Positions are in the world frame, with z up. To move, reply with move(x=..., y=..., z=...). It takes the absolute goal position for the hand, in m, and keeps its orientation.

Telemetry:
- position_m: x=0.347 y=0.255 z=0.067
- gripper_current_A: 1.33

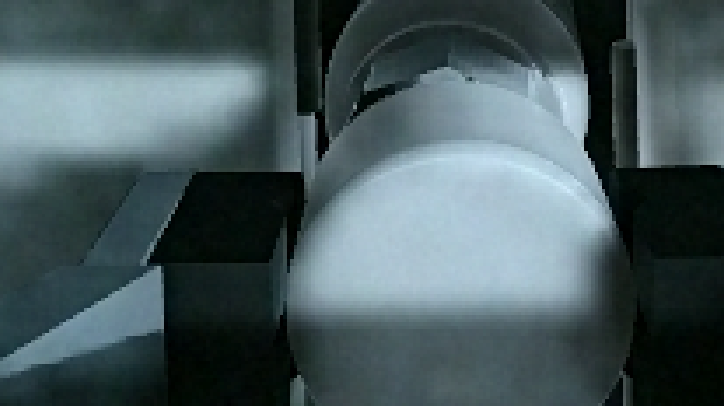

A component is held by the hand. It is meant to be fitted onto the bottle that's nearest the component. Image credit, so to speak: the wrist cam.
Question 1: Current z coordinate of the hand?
0.067 m
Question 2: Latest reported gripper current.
1.33 A
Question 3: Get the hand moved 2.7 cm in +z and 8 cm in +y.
move(x=0.347, y=0.335, z=0.094)
